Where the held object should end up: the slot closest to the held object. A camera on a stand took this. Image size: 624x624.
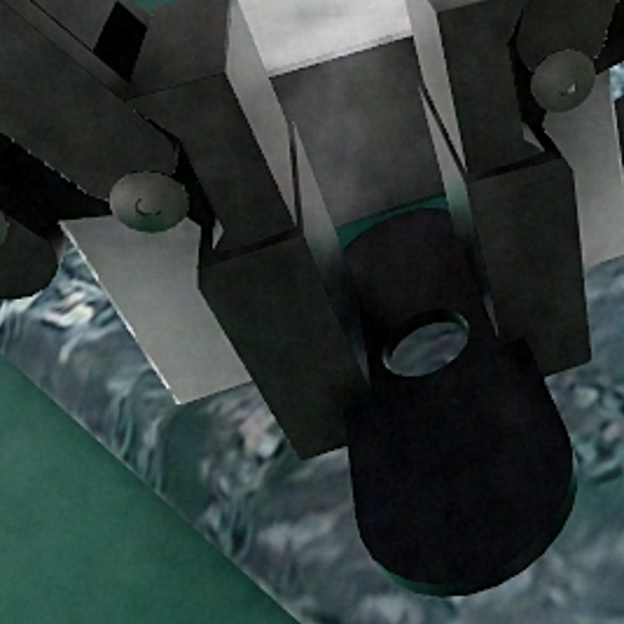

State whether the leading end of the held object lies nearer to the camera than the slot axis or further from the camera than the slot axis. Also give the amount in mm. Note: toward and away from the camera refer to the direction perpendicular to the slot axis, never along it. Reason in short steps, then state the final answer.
Leading end at (393, 222), slot at (403, 229)
Gap along the axis ≈ 1.0 mm
Pushed straight in, it lands at (392, 217)
Its miss has a component of 14.6 px nearer to the camera
Scale that way ≈ 7.78 px/mm
Offset = 14.6 / 7.78 = 1.9 mm
Answer: Nearer, 1.9 mm
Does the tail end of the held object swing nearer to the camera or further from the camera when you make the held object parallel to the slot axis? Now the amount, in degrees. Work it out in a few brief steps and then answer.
If it were straight, the held object would be seen about 32° from end-on
It's seen about 31° from end-on
Its tail end leans 32 - 31 = 1° nearer to the camera, so its leading end points further from the camera
Answer: Further, 1°
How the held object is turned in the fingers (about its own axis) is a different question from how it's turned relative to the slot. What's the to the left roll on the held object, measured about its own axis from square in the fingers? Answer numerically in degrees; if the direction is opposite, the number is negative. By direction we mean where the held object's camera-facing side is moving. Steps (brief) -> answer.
Across its leading end, its midline runs from (354, 237) to (432, 206)
Square in the fingers, that would run from (352, 234) to (434, 210)
So it's rolled about 6° to the left
Answer: +6
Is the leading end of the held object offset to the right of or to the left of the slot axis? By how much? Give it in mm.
Left, 0.8 mm
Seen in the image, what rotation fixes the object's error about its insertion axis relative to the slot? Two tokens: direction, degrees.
clockwise 4
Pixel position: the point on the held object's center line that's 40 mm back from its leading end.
(482, 542)
